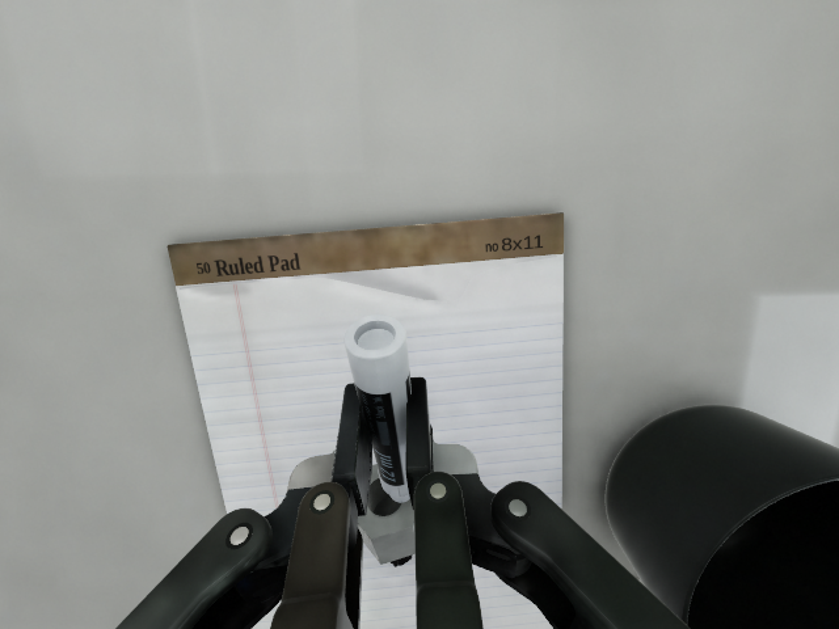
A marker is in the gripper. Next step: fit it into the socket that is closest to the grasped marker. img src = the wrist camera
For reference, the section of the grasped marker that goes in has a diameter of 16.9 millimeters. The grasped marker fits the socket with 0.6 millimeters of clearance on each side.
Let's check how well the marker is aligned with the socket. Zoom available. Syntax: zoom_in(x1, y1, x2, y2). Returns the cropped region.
zoom_in(350, 440, 490, 580)
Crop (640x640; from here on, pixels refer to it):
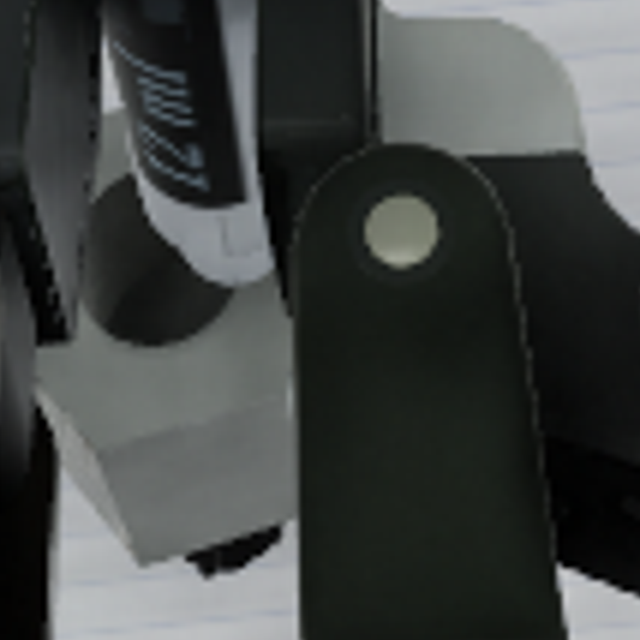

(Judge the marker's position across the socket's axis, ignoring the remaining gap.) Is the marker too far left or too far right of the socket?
right

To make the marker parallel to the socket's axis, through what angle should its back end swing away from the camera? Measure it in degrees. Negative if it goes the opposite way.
-1

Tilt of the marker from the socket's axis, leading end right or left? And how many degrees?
0°
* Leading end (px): [235, 223]
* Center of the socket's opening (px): [158, 252]
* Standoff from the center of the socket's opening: 3 mm
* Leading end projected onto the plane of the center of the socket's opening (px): [237, 237]
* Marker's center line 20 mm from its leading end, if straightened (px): [220, 138]
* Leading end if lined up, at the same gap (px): [155, 239]
